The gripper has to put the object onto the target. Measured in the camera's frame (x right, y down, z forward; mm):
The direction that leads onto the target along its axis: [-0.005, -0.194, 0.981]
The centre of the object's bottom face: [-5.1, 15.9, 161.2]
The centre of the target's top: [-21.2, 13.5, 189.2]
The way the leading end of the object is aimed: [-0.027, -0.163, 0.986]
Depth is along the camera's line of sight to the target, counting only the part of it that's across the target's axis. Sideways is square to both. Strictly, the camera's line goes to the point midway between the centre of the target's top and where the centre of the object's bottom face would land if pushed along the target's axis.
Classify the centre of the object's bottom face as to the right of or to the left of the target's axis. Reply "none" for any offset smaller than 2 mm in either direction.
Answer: right

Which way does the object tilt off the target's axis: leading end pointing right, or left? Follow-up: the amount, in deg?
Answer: left, 1°

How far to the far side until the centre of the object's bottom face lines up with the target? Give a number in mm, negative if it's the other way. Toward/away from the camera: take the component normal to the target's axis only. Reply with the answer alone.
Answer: 7.0

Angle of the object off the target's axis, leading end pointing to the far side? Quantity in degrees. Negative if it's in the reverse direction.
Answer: 2
